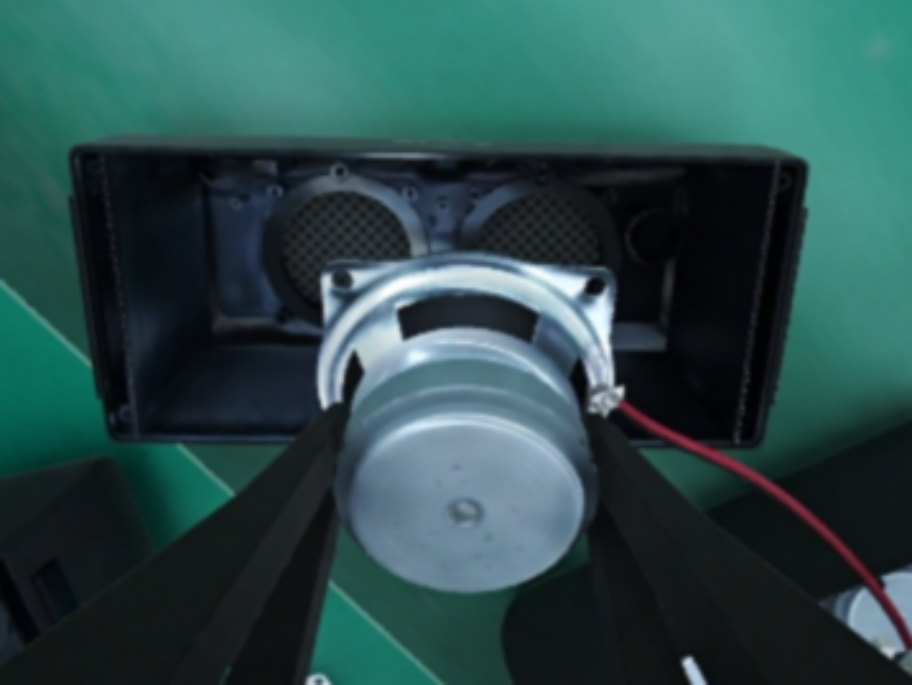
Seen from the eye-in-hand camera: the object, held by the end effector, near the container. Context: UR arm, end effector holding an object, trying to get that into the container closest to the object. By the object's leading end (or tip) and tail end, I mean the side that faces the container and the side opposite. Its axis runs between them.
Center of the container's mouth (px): (439, 308)
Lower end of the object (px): (464, 379)
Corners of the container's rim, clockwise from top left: (99, 147), (777, 159), (733, 447), (136, 441)
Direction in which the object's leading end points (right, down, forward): [0.02, -0.34, 0.94]
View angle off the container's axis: 22.4°
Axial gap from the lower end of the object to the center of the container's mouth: 40.0 mm
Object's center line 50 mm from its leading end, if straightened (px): (475, 565)
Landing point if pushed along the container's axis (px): (460, 311)
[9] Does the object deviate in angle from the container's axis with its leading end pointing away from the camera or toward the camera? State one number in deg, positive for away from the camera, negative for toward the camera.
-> -7.7
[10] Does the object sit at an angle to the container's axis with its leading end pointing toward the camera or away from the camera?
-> Toward
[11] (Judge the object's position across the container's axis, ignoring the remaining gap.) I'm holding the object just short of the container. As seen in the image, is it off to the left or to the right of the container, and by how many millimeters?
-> To the right, 6.7 mm
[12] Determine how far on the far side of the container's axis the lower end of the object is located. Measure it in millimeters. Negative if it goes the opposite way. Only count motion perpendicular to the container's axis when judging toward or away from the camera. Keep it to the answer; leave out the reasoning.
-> 1.2
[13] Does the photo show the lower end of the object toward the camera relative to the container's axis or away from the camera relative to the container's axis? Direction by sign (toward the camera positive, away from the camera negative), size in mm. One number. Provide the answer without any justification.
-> -1.2
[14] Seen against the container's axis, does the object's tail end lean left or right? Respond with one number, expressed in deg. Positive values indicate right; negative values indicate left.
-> -1.8
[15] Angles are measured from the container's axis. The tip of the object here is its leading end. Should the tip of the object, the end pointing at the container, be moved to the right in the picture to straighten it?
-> No
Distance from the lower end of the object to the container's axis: 6.8 mm
